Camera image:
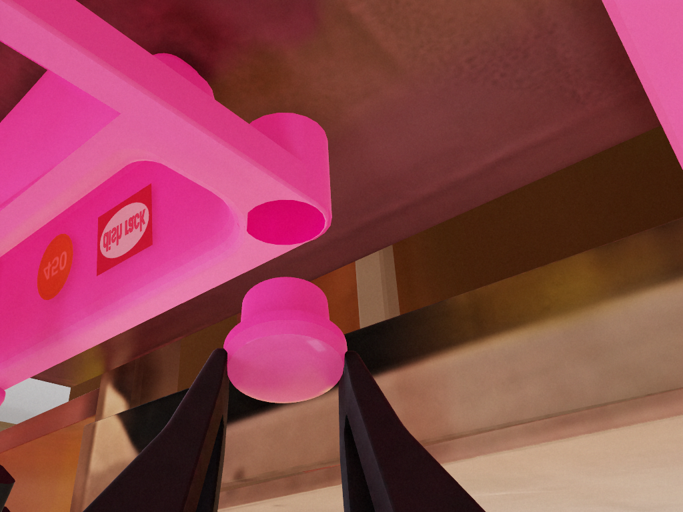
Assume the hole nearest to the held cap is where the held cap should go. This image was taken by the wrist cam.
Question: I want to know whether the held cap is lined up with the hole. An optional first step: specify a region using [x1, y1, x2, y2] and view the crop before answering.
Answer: [100, 130, 420, 450]
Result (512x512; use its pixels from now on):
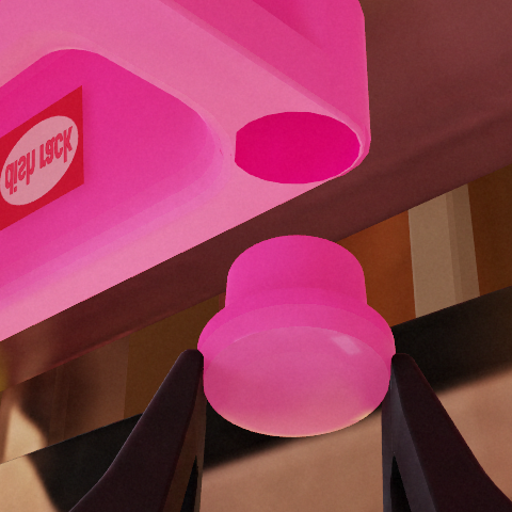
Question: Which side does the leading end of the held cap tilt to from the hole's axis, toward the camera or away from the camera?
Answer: away
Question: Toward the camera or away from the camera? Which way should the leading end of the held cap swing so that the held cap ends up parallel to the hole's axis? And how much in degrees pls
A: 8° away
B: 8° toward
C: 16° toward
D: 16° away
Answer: C
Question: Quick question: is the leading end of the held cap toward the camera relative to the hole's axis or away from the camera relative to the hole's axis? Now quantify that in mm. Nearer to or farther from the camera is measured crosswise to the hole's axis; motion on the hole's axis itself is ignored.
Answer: 7.1 mm toward
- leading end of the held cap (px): [296, 283]
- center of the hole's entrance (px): [294, 149]
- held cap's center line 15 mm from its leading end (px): [297, 357]
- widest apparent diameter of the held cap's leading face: 137 px
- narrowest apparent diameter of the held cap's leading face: 91 px
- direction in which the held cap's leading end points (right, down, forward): [-0.07, -0.69, 0.72]
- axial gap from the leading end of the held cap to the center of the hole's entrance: 30.8 mm
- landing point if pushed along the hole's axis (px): [295, 126]
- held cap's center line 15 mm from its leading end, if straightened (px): [296, 371]
